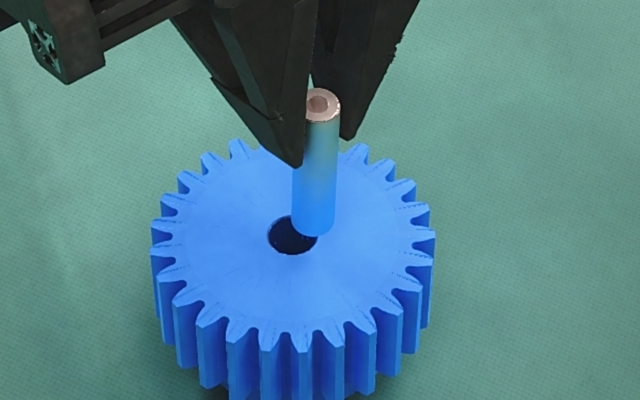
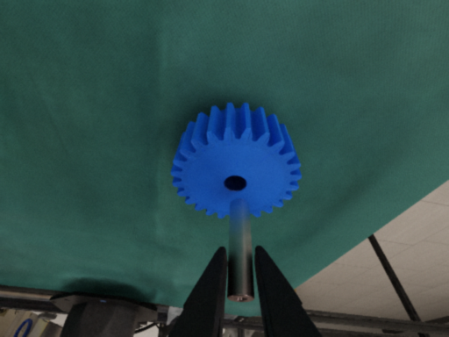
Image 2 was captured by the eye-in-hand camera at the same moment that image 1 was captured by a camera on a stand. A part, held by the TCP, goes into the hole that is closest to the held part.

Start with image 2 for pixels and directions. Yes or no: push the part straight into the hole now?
No. Swing the part's back end 3.0° closer to the camera, pivoting on its leading end. Move the part 3 mm left and 6 mm closer to the camera. Then guide it straight in.
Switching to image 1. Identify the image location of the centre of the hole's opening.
(292, 235)
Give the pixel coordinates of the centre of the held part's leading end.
(312, 220)
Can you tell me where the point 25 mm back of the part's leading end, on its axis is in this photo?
(314, 164)
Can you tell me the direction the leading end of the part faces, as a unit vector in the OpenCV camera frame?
[-0.03, 0.60, 0.80]
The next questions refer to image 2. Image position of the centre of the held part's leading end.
(239, 203)
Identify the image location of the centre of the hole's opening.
(235, 183)
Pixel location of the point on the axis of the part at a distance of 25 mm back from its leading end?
(240, 243)
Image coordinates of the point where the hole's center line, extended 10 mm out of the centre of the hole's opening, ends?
(235, 196)
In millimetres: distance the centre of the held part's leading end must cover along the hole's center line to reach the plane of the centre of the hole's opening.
11 mm
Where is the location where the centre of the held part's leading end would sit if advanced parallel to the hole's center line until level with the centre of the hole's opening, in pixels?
(239, 190)
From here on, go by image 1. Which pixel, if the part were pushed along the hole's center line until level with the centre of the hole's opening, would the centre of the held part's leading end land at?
(312, 244)
